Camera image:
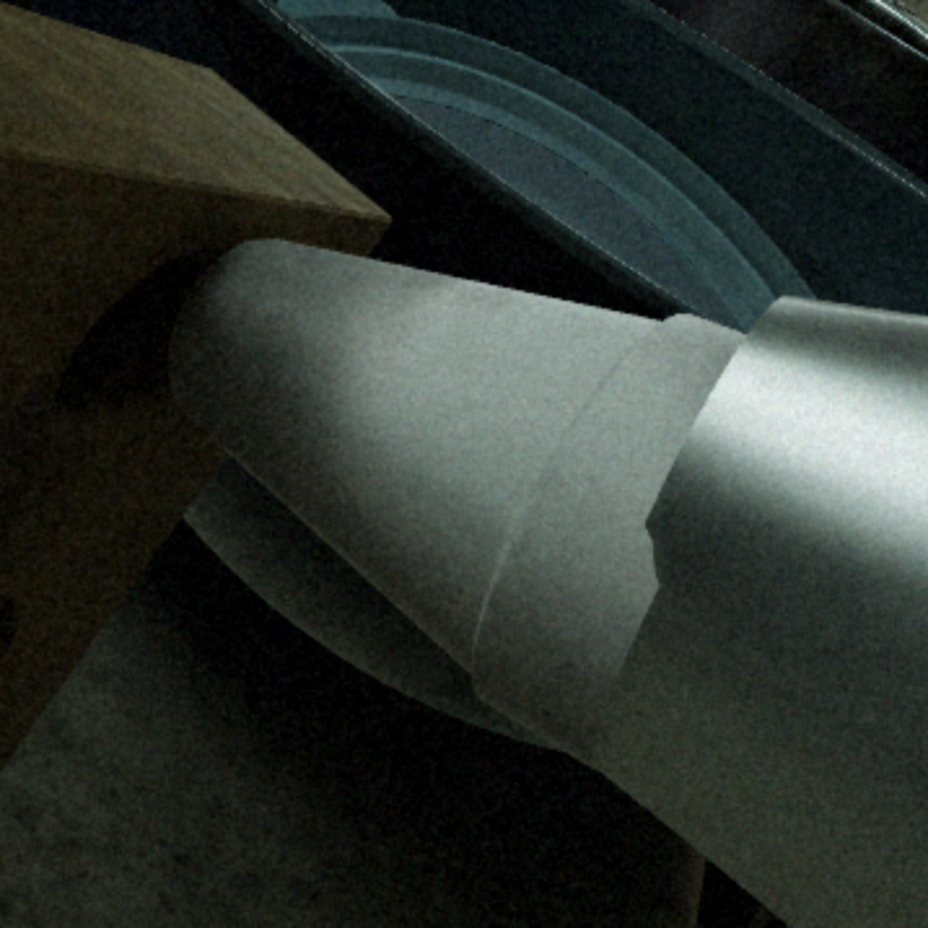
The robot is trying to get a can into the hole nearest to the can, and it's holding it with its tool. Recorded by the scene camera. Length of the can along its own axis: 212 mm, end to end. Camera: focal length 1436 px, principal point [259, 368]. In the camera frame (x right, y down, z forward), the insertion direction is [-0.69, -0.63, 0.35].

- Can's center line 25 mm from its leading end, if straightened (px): [412, 503]

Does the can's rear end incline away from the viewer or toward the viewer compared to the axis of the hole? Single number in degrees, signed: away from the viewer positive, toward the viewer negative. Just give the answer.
-7

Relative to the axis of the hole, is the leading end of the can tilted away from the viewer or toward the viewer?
Away
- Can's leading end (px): [212, 321]

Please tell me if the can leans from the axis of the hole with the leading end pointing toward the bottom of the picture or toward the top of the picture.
Down
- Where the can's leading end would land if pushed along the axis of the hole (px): [192, 302]
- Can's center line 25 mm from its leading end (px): [451, 432]

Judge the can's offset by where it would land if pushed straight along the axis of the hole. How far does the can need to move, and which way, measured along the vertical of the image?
5.5 mm toward the bottom

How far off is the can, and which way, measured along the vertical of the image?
5.5 mm toward the top
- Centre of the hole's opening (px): [151, 347]
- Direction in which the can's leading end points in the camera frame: [-0.81, -0.39, 0.44]
